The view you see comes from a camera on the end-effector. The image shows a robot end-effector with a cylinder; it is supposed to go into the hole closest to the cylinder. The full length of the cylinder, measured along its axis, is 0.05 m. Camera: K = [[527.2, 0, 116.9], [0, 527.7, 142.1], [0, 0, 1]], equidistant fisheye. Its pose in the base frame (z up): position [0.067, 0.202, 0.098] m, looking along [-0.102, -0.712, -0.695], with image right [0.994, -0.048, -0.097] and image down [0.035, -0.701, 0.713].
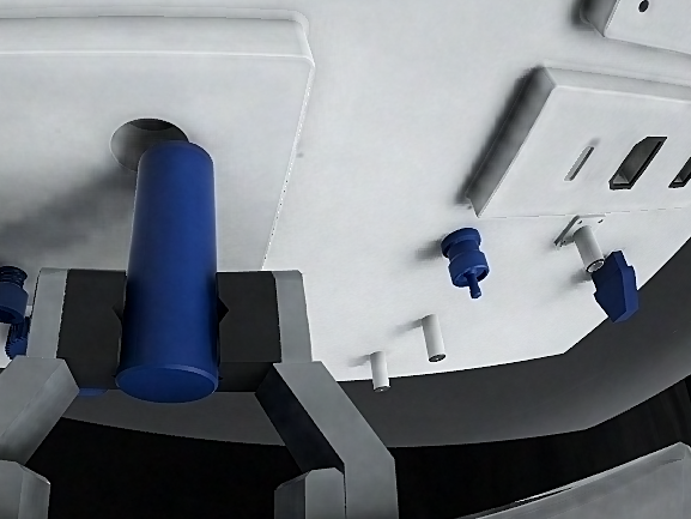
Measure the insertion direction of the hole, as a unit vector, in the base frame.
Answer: [0.00, 0.00, -1.00]
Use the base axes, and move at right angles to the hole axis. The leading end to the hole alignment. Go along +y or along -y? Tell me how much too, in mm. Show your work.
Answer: Move right ≈ -5.8 mm, along [1.00, -0.02, 0.00]
Move farther from the camera ≈ -3.6 mm, along [-0.02, -1.00, 0.00]
y: -5.8 × -0.02 + -3.6 × -1.0 = 3.7 mm
Final answer: +y, 3.7 mm
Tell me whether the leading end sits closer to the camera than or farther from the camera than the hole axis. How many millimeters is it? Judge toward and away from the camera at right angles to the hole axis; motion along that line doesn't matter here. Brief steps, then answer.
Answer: Leading end at (176, 166), hole at (149, 147)
Gap along the axis ≈ 1.8 mm
Pushed straight in, it lands at (176, 160)
Its miss has a component of 11.5 px farther from the camera
Scale that way ≈ 3.17 px/mm
Offset = 11.5 / 3.17 = 3.6 mm
Final answer: Farther, 3.6 mm
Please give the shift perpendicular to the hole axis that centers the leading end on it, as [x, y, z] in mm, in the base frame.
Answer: [-5.8, 3.8, 0.0]
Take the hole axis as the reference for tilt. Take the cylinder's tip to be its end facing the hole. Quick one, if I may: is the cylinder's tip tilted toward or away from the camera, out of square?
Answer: Away
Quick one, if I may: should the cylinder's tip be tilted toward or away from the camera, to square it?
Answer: Toward
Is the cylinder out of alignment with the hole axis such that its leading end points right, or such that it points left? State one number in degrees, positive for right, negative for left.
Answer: 0
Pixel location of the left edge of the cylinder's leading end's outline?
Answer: (138, 164)
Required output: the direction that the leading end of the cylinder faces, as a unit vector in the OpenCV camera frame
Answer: [0.10, -0.67, 0.74]
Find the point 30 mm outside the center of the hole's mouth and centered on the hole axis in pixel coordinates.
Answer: (140, 269)
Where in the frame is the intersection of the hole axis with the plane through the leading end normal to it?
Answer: (149, 153)
